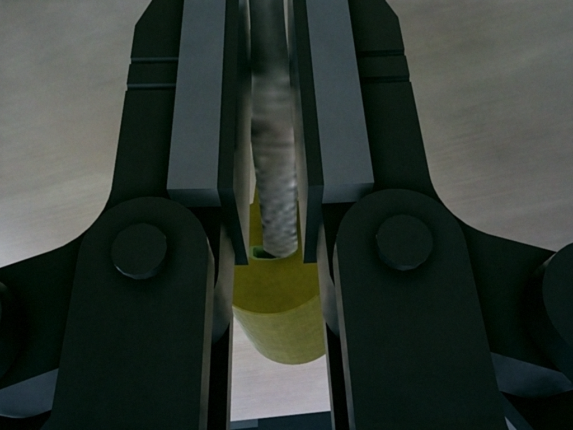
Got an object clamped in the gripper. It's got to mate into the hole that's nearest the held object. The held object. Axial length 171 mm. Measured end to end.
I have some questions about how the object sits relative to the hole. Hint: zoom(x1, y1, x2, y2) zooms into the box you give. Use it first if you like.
zoom(220, 170, 330, 280)
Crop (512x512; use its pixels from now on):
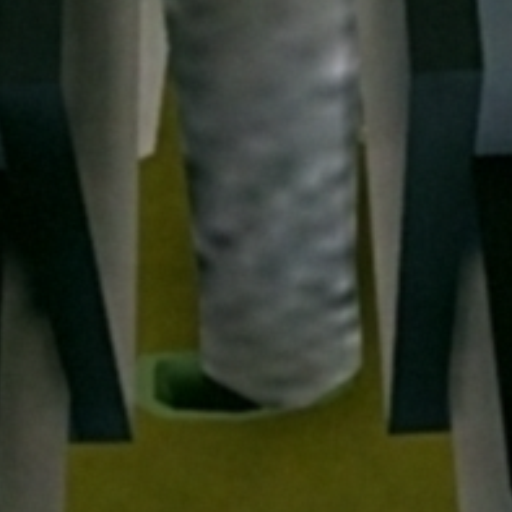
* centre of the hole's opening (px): [242, 382]
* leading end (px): [283, 396]
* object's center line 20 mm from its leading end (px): [276, 251]
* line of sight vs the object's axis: 23°
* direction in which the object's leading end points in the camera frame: [0.01, 0.47, 0.89]
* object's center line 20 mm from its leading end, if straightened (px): [226, 231]
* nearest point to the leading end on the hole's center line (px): [236, 366]
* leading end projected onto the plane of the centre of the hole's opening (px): [289, 412]
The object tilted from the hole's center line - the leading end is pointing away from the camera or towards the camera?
away
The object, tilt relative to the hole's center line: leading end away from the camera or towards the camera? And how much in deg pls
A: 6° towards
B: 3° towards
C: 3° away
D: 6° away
D
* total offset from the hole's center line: 3.9 mm
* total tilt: 9°
